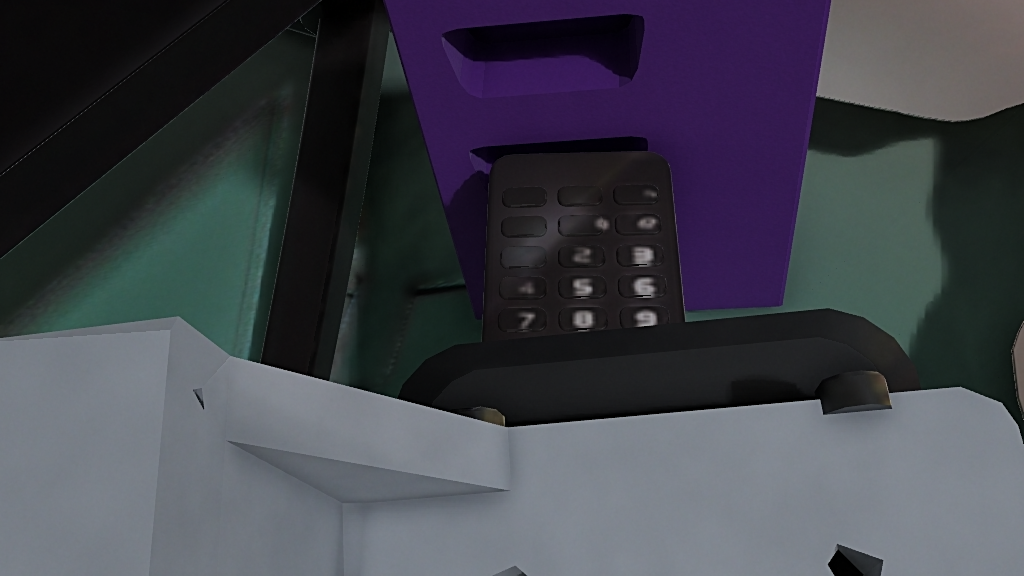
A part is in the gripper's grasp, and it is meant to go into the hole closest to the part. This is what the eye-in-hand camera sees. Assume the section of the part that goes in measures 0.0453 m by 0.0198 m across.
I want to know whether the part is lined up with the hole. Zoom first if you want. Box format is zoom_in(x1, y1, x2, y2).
zoom_in(420, 30, 790, 400)
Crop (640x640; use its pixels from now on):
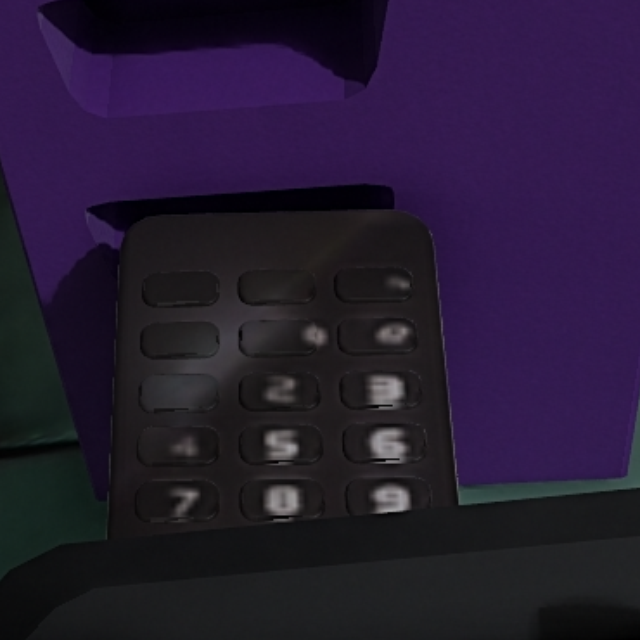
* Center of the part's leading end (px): (274, 248)
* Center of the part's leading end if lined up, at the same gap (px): (242, 258)
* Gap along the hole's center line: 3.4 mm
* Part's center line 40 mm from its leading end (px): (280, 473)
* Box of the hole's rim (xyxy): [85, 185, 394, 295]
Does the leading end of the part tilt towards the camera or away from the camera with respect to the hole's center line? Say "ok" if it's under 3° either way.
Towards
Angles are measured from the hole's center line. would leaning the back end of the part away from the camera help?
no
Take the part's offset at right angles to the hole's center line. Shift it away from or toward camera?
Away
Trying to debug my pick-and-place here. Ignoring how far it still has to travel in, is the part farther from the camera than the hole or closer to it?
Closer
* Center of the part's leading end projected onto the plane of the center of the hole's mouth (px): (274, 232)
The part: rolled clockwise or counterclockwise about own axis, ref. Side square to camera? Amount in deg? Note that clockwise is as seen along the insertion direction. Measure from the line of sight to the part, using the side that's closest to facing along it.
Clockwise, 1.0°
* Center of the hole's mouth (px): (242, 242)
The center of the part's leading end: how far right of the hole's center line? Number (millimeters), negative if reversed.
4.9
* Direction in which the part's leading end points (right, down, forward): [0.02, -0.84, 0.55]
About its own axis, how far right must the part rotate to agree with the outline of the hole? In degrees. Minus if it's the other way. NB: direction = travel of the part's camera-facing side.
-4.6
